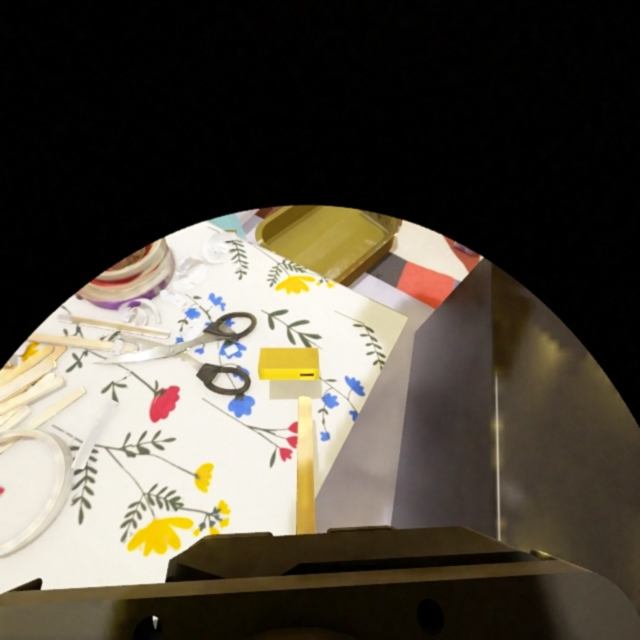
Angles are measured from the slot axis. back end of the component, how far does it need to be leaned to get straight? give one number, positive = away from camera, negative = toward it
+7.5°

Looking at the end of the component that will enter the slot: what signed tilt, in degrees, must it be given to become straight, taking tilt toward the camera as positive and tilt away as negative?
7.5°

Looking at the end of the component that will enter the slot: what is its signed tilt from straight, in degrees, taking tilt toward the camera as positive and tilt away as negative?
-7.5°

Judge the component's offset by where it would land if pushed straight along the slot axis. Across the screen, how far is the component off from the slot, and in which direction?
2.1 mm to the left

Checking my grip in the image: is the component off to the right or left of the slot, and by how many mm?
Left, 2.1 mm

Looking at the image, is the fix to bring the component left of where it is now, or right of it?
The fix is to bring it right.

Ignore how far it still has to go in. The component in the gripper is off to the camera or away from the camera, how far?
Away from the camera, 2.7 mm.
